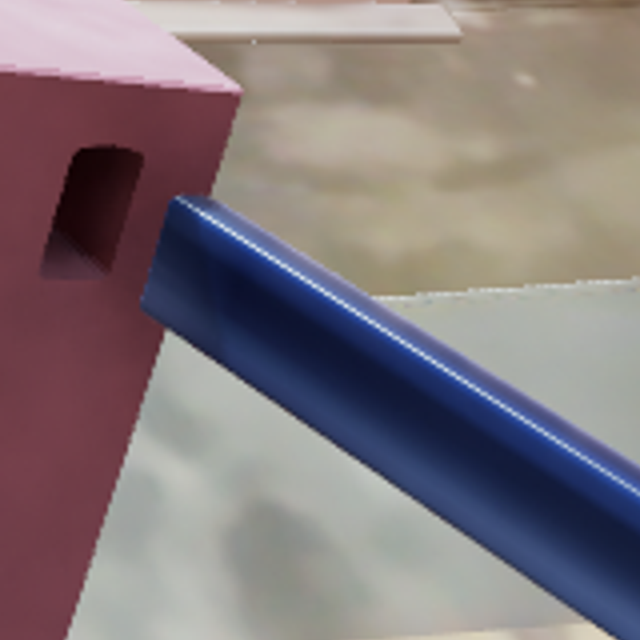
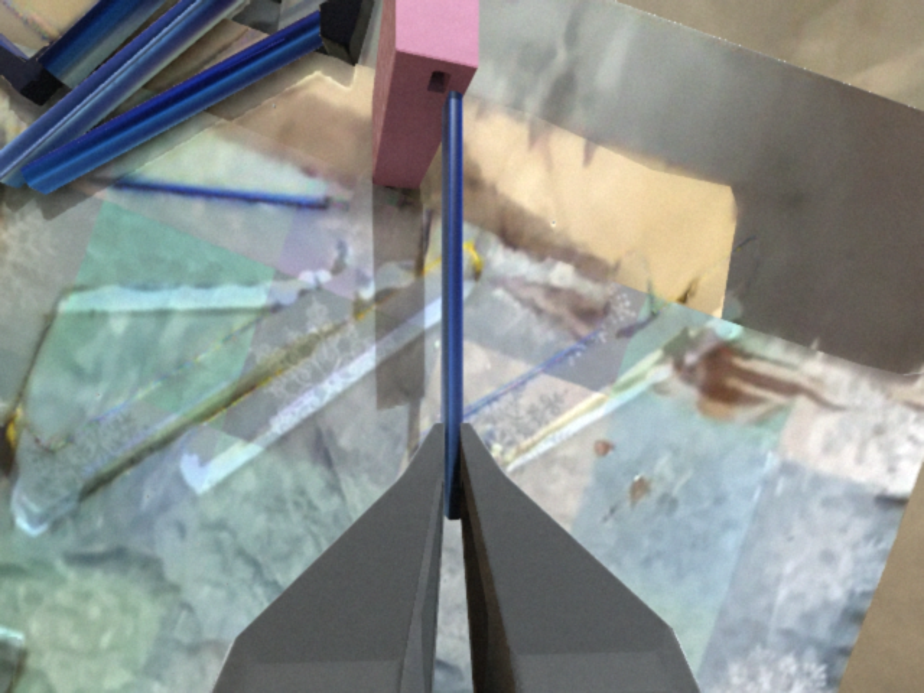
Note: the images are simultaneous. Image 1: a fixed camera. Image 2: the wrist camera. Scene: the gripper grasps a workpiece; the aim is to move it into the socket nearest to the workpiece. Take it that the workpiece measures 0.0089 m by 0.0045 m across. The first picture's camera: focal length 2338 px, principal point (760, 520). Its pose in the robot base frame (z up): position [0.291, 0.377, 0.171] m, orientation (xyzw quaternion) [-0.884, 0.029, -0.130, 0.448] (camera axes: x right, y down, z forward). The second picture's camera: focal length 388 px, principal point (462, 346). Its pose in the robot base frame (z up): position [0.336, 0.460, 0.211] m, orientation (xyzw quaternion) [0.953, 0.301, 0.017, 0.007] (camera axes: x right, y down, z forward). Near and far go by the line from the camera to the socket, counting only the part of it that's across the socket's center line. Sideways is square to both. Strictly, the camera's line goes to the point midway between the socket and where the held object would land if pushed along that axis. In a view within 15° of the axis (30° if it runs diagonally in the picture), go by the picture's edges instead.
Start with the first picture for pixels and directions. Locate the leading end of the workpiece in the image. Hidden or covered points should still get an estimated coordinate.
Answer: (179, 253)
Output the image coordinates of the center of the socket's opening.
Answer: (92, 213)
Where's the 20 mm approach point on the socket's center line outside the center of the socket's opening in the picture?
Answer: (263, 356)
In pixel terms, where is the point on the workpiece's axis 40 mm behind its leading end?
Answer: (562, 505)
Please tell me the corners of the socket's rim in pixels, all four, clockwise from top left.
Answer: (76, 143), (148, 148), (107, 280), (35, 279)
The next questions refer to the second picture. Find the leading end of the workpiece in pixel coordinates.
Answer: (452, 100)
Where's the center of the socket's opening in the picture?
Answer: (438, 82)
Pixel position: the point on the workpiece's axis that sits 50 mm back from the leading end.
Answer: (452, 254)
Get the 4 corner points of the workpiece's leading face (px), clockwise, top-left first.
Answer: (449, 89), (463, 92), (454, 111), (441, 108)
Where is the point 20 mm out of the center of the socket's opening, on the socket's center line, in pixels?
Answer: (438, 147)
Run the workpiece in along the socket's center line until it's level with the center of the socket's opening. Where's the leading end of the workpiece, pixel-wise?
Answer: (452, 86)
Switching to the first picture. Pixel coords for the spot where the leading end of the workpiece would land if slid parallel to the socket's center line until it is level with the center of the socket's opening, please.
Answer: (143, 223)
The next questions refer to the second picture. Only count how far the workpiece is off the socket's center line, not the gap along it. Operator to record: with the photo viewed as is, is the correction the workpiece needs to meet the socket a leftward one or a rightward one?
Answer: Leftward
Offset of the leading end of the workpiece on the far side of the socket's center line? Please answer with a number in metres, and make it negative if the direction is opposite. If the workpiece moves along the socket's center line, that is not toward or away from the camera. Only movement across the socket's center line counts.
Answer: 0.002
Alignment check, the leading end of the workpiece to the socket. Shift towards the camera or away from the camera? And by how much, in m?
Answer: towards, 0.002 m
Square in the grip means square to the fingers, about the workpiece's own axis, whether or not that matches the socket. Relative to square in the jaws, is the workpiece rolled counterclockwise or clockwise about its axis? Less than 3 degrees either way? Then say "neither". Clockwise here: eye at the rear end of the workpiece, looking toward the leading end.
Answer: clockwise
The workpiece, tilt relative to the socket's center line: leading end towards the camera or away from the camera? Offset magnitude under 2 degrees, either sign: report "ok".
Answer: away
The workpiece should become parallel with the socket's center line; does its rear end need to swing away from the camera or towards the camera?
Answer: away
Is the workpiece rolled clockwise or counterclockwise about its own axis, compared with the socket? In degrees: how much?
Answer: clockwise, 3 degrees
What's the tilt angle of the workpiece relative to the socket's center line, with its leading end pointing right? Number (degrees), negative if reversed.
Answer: 0
